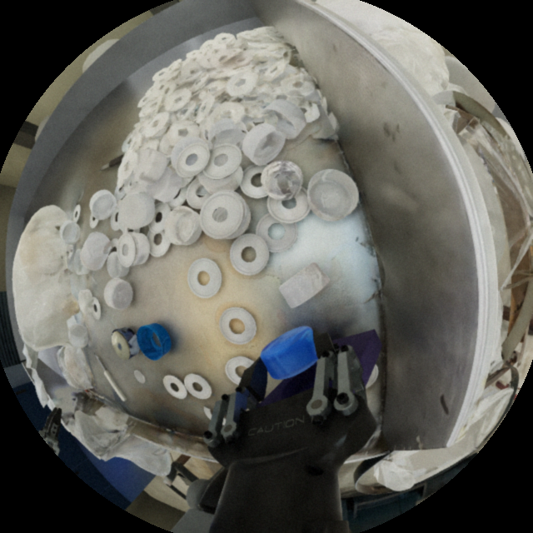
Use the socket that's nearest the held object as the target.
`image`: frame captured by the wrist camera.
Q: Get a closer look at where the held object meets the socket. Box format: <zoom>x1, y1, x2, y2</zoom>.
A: <zoom>260, 300, 380, 420</zoom>
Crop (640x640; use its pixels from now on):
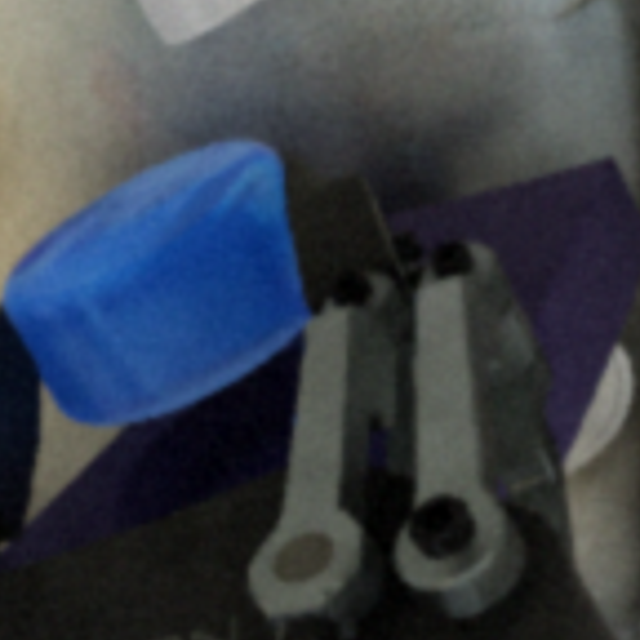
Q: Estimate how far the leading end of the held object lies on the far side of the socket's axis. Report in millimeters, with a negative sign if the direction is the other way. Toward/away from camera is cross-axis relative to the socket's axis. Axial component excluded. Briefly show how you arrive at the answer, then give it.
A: Leading end at (197, 326), socket at (266, 444)
Gap along the axis ≈ 18.7 mm
Pushed straight in, it lands at (245, 400)
Its miss has a component of 49.0 px away from the camera
Scale that way ≈ 2.56 px/mm
Offset = 49.0 / 2.56 = 19.1 mm
Answer: 19.1
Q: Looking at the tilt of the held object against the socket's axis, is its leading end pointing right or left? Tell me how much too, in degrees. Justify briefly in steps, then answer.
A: Leading end at (197, 326)
20 mm back along its center line: (144, 239)
If it were straight, that would be at (142, 240)
The difference has a component of 2.5 px right
At about 5.61 px/mm, that's 2.5 / 5.61 = 0.4 mm
Its tail end leans asin(0.4 / 20) = 1° that way, so its leading end points left
Answer: left, 1°
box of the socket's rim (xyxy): [112, 334, 427, 570]
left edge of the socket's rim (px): (113, 532)
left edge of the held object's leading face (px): (58, 404)
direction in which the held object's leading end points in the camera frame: [0.50, 0.86, -0.11]
